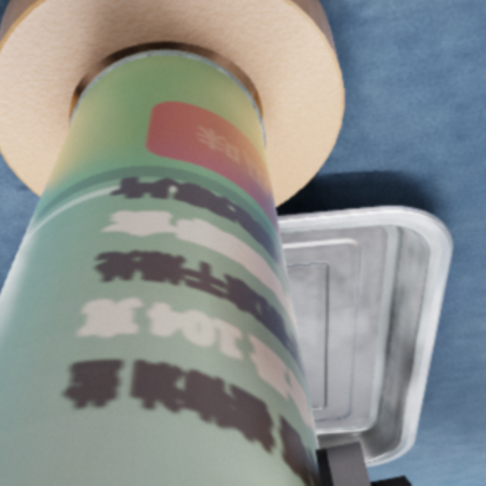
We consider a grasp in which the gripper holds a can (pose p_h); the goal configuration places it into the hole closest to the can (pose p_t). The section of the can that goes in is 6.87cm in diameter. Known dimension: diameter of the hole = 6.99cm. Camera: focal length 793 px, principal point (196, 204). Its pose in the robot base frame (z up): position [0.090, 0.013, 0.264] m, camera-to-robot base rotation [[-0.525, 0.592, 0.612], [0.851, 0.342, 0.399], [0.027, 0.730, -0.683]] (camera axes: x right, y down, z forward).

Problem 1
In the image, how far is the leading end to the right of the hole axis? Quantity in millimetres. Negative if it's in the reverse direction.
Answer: +0.2
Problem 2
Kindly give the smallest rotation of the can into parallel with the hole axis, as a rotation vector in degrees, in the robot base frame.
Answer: [-12, 16, 0]
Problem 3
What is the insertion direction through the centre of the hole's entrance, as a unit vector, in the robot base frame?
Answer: [0.00, 0.00, -1.00]
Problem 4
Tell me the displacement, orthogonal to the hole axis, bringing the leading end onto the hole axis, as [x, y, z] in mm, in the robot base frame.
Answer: [1.0, 0.3, 0.0]
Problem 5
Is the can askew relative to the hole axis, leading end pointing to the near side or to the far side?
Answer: far side
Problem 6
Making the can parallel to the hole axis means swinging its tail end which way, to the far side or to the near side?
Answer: far side
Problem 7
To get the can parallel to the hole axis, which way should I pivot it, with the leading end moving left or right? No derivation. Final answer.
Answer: left
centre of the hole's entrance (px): (166, 121)
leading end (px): (167, 145)
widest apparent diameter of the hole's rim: 193 px
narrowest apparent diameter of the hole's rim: 147 px
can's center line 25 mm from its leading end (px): (164, 175)
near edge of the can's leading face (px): (168, 49)
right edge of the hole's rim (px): (262, 122)
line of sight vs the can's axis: 23°
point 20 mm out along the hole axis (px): (166, 160)
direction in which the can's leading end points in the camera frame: [0.01, -0.45, 0.89]
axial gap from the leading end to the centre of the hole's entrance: 13.7 mm
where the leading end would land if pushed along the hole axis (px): (167, 119)
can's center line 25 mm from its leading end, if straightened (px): (167, 197)
